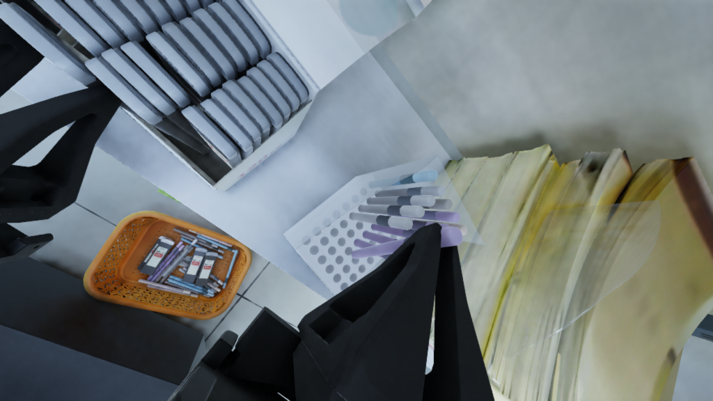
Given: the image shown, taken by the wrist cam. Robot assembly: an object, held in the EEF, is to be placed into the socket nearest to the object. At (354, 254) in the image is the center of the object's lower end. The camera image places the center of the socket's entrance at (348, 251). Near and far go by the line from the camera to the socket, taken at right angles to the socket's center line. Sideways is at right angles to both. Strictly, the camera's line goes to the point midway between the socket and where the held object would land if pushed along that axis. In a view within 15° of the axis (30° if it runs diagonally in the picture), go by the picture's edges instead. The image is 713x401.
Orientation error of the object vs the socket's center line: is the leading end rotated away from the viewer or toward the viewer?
Away
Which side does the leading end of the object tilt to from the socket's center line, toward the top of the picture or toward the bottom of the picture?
Down
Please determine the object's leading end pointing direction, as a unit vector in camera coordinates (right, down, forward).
[-0.35, 0.30, 0.89]
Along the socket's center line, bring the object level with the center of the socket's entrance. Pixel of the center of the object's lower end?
(348, 251)
